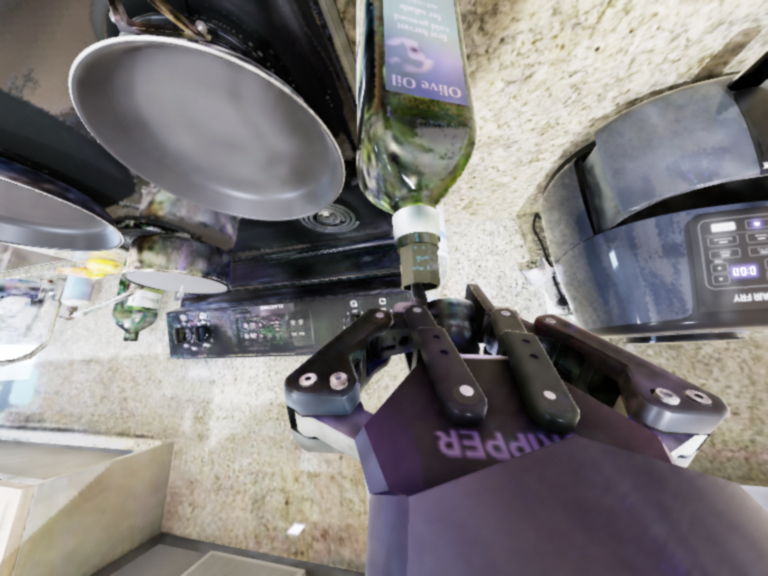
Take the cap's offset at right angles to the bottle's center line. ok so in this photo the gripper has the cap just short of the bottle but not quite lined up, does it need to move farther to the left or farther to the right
farther to the left

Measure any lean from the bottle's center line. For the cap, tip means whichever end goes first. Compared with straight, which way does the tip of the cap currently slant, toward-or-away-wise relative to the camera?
Away from the camera

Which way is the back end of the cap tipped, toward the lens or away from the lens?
Toward the lens
